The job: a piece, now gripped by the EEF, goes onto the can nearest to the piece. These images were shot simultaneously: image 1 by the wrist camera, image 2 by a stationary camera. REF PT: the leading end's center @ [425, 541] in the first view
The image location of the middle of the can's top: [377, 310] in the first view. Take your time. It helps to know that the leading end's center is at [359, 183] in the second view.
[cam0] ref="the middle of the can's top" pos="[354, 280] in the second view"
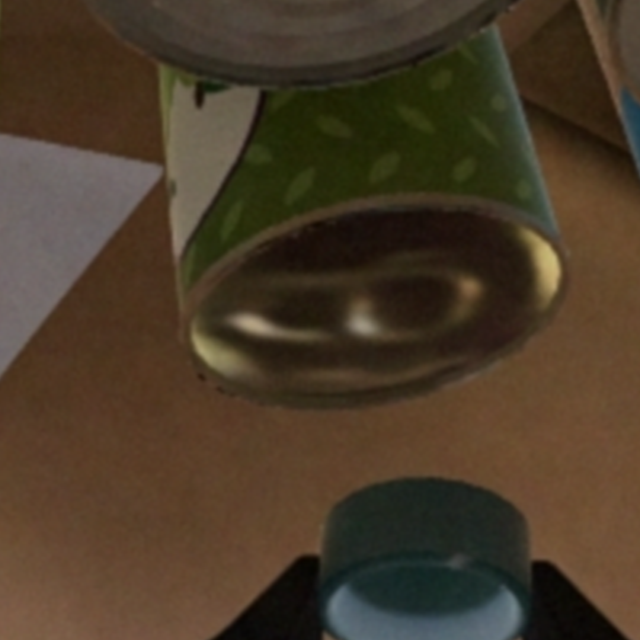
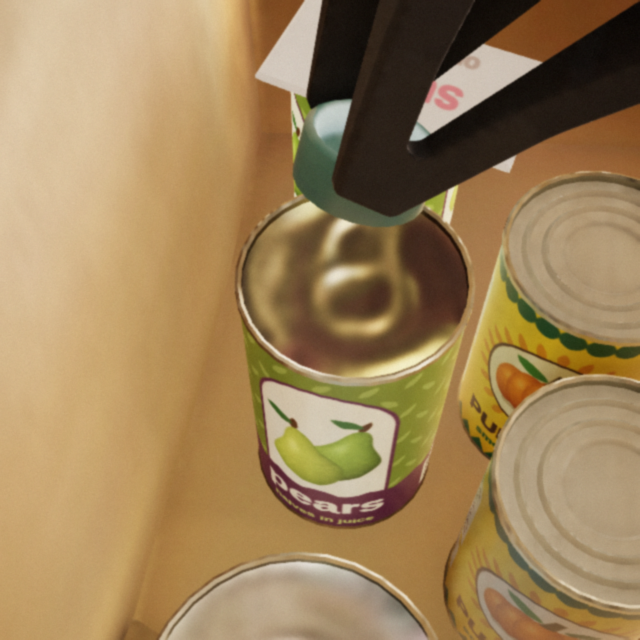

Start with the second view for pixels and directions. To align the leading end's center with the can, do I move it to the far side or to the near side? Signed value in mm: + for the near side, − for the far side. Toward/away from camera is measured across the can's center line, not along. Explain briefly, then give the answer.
The second view: leading end at [359, 183], can at [354, 280]
The first view: leading end at [425, 541], can at [377, 310]
Let g be the gap along the axis, d the offset away from the second view's camera, and s the offset to the right in the second view
s ≈ -0.3 mm
In the second view it looks 19.8 mm out along the axis: 0.57 g + 0.82 d = 19.8
In the first view it looks 30.9 mm out along the axis: 0.87 g - 0.16 d - 0.47 s = 30.9
Solving: g = 35.3 mm, d = -0.4 mm
Final answer: -0.4

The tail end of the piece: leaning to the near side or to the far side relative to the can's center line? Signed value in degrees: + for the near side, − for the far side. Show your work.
Leading end at [359, 183]
10 mm back along its center line: [372, 142]
If it were straight, that would be at [361, 149]
The difference has a component of 10.1 px to the far side
At about 3.78 px/mm, that's 10.1 / 3.78 = 2.7 mm
Its tail end leans asin(2.7 / 10) = 16° that way, so its leading end points to the near side
Final answer: -16

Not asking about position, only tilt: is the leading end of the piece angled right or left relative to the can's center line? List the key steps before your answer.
Leading end at [359, 183]
10 mm back along its center line: [372, 142]
If it were straight, that would be at [361, 149]
The difference has a component of 10.9 px right
At about 5.12 px/mm, that's 10.9 / 5.12 = 2.1 mm
Its tail end leans asin(2.1 / 10) = 12° that way, so its leading end points left
Final answer: left
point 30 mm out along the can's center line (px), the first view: [416, 504]
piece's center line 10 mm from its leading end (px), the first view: [424, 606]
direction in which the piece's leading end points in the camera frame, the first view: [0.00, -0.72, 0.69]
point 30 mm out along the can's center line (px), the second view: [359, 199]
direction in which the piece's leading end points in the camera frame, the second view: [-0.23, 0.71, 0.66]
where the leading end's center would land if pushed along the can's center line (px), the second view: [353, 282]
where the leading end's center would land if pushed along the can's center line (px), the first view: [379, 311]

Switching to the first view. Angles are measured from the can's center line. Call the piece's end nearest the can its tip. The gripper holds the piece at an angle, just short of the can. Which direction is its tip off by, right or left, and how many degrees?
Right, 11 degrees

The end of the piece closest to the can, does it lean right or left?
It leans right.
